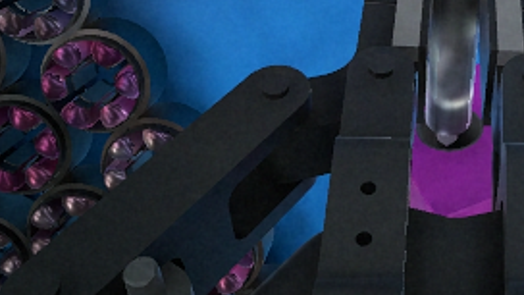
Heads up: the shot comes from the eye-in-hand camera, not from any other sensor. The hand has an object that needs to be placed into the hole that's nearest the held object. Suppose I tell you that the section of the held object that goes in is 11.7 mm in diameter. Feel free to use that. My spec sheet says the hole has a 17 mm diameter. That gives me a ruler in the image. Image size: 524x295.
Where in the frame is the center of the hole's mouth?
[449, 127]
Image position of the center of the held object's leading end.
[446, 144]
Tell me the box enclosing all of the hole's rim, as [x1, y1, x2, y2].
[419, 106, 480, 149]
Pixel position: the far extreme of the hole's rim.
[449, 106]
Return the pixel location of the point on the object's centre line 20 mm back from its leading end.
[449, 92]
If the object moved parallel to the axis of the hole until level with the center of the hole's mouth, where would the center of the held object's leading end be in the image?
[446, 149]
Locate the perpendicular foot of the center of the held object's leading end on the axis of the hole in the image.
[449, 122]
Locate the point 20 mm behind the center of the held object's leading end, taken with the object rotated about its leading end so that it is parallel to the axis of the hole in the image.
[445, 88]
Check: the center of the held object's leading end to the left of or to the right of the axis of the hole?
Left
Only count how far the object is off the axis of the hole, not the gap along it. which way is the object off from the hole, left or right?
left
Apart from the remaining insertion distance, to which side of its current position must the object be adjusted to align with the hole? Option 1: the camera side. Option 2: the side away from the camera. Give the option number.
2
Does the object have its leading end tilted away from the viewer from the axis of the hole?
Yes
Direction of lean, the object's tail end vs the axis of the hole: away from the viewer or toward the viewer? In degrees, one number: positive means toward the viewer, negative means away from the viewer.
5
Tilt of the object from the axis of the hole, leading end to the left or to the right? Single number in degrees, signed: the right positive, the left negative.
-3
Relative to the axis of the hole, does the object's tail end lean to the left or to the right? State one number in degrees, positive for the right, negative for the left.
3
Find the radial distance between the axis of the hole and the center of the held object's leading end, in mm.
8.5
